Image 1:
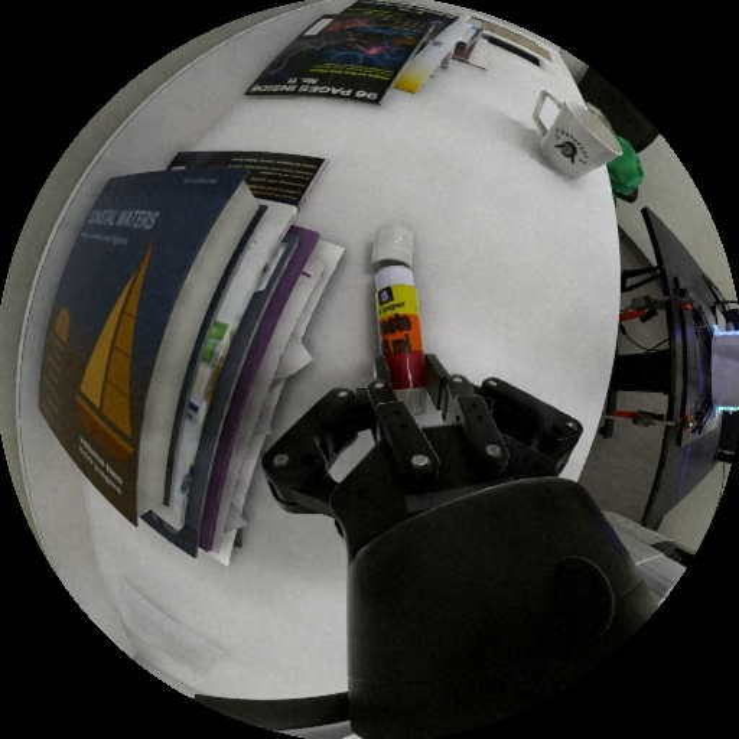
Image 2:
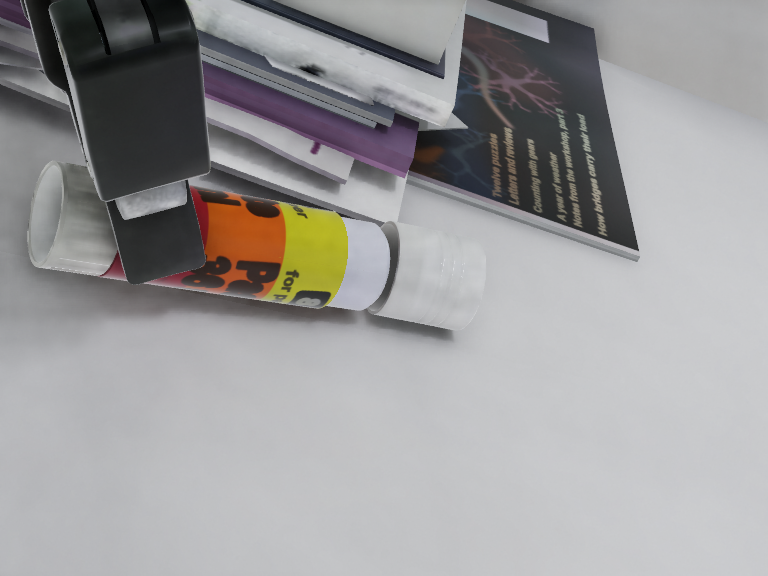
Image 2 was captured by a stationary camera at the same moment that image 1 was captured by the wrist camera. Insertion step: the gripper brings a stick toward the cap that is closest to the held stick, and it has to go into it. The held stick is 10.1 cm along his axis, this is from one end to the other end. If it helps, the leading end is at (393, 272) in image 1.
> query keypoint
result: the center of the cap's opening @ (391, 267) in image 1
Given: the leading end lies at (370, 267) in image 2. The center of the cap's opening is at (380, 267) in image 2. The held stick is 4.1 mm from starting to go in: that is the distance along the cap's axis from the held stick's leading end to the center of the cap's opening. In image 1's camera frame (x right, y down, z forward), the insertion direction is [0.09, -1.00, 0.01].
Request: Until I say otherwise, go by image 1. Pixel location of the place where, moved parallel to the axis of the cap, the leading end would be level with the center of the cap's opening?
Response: (394, 267)

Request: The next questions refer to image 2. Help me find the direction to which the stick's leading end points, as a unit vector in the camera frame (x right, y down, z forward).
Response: [0.85, 0.13, 0.50]

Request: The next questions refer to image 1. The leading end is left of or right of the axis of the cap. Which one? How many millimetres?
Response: Right, 2.0 mm

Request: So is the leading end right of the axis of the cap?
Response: Yes

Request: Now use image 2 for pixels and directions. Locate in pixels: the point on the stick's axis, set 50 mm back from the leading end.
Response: (219, 242)

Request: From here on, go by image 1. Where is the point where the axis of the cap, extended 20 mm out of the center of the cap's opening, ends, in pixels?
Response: (389, 292)

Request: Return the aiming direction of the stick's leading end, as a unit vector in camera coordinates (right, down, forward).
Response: [-0.08, -0.99, 0.07]

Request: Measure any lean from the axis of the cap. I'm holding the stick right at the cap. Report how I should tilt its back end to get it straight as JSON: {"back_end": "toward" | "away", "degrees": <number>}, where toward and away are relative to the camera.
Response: {"back_end": "away", "degrees": 3}

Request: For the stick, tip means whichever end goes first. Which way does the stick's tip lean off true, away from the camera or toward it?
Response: Away

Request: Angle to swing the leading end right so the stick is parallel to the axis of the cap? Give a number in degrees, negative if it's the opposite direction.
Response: 10

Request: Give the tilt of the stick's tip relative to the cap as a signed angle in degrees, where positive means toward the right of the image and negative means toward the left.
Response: -10°

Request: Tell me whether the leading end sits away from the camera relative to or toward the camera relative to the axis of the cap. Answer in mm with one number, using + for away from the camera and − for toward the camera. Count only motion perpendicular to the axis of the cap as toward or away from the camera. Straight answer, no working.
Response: -0.2

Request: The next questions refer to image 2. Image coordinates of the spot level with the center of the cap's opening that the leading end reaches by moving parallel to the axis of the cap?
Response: (382, 269)

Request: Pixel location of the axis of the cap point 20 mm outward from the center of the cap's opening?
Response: (319, 254)

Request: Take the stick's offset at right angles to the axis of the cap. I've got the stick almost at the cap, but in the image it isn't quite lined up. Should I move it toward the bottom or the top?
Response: top
